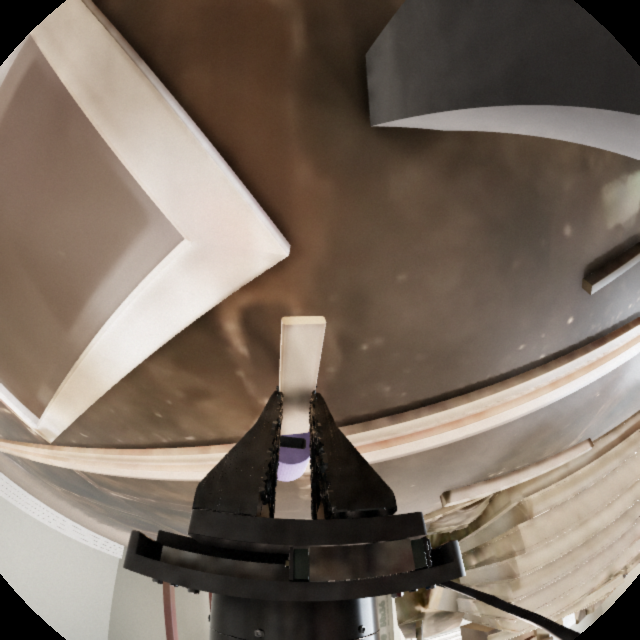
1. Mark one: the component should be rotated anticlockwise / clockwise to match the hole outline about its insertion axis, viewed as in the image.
clockwise
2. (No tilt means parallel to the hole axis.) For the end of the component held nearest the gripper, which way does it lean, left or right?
left
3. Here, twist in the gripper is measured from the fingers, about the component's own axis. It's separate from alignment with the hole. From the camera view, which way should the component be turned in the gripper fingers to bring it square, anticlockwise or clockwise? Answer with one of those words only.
clockwise
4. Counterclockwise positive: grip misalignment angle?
+11°
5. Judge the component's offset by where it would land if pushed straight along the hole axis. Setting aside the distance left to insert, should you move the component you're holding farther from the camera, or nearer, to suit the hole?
Farther
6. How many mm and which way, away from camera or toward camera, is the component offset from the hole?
2.8 mm toward the camera.
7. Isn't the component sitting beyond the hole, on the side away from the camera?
No
